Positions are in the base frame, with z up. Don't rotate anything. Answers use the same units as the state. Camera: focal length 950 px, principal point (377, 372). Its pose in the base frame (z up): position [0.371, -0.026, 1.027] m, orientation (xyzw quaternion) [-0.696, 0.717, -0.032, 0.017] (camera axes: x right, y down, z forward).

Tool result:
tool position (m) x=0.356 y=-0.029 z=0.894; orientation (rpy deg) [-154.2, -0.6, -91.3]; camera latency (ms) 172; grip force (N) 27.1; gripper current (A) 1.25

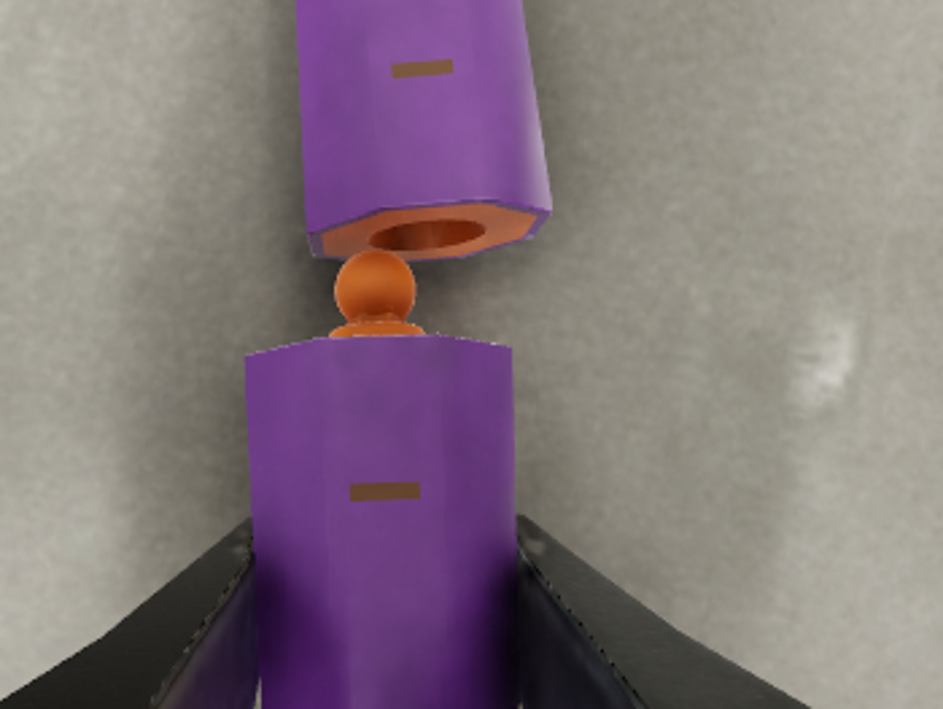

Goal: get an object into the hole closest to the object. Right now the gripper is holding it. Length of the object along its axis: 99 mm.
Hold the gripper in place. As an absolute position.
x=0.356 y=-0.029 z=0.894
